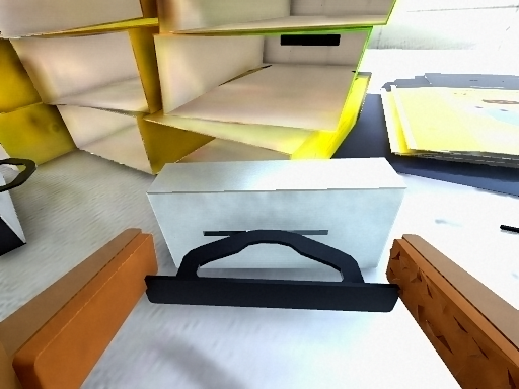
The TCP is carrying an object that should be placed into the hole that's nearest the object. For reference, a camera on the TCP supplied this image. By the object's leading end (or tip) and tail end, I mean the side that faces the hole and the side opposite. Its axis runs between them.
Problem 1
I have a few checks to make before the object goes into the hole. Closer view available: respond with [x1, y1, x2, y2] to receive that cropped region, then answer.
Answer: [110, 99, 400, 389]
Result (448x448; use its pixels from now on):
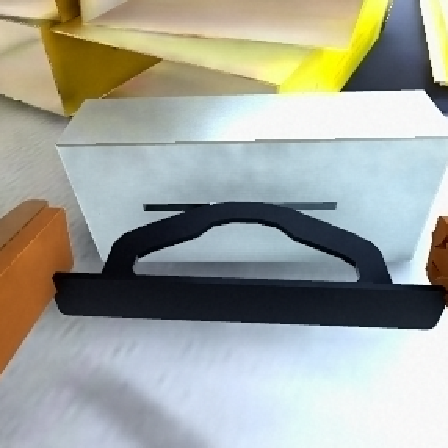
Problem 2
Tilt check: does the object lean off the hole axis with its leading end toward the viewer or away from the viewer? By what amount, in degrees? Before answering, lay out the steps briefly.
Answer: If it were straight, the object would be seen about 45° from end-on
It's seen about 41° from end-on
Its tail end leans 45 - 41 = 4° toward the viewer, so its leading end points away from the viewer
Answer: away, 4°
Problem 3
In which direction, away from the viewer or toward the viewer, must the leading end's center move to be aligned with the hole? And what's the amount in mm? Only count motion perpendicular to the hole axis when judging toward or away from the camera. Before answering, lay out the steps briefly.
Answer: Leading end at [245, 204], hole at [238, 206]
Gap along the axis ≈ 12.8 mm
Pushed straight in, it lands at [246, 166]
Its miss has a component of 40.6 px toward the viewer
Scale that way ≈ 2.88 px/mm
Offset = 40.6 / 2.88 = 14.1 mm
Answer: away, 14.1 mm
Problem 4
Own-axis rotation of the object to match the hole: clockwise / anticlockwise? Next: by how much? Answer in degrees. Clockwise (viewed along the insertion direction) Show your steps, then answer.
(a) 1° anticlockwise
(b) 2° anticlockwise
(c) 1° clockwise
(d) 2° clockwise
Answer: Across its leading end, its midline runs from [204, 203] to [287, 205]
Matched to the hole, that would run from [204, 204] to [287, 204]
So it's rolled about 2° clockwise
Answer: b
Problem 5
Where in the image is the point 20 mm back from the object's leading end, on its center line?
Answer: [244, 280]
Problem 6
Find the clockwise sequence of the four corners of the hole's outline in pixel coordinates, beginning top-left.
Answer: [142, 204], [337, 202], [335, 209], [144, 211]
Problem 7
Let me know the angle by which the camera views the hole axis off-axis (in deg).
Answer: 46°
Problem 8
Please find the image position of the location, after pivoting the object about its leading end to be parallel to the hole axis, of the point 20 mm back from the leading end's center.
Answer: [245, 286]
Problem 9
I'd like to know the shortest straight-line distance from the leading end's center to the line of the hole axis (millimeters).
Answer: 14.2 mm
